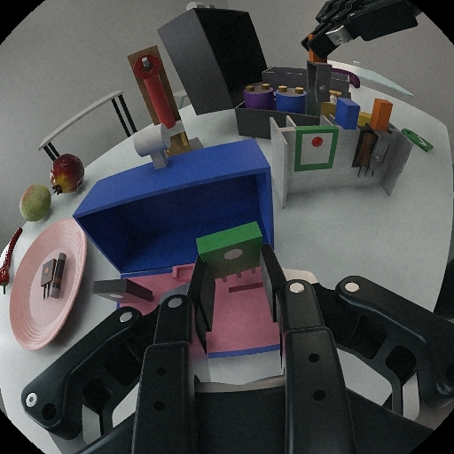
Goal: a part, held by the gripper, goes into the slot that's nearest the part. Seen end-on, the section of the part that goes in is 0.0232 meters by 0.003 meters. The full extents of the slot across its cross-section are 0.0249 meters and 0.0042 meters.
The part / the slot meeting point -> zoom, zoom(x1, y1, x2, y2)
zoom(200, 230, 300, 330)
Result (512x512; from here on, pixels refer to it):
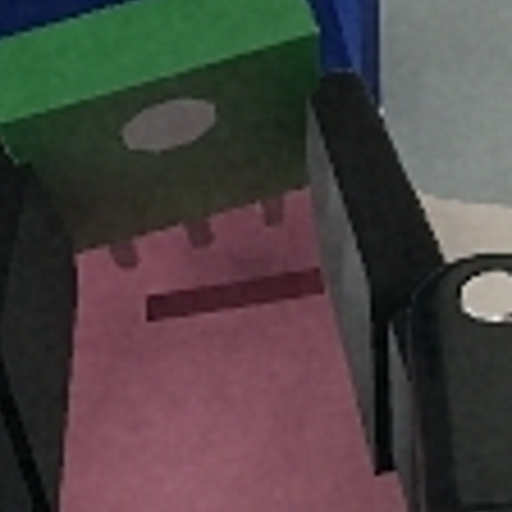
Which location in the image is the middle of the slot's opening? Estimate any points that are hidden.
(234, 295)
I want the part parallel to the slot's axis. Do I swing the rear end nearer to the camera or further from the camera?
Further
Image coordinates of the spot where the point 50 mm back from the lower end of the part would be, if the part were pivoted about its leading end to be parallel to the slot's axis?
(138, 49)
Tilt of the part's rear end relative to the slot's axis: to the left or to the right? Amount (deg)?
Right, 1 degree
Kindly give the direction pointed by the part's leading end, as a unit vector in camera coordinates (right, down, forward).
[0.15, 0.56, 0.81]
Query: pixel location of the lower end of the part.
(202, 245)
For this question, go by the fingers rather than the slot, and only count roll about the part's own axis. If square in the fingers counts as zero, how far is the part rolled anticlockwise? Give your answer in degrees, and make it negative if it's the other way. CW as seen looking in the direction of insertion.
9
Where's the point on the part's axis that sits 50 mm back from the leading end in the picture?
(150, 60)
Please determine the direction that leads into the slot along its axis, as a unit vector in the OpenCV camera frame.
[0.17, 0.58, 0.79]
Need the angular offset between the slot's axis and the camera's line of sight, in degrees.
19 degrees
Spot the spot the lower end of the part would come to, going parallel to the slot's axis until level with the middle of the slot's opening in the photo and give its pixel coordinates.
(208, 262)
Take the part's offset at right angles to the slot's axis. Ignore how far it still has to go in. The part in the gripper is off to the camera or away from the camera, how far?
Away from the camera, 5.9 mm.
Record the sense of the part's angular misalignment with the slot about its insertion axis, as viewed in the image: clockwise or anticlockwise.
anticlockwise
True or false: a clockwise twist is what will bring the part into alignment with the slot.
True
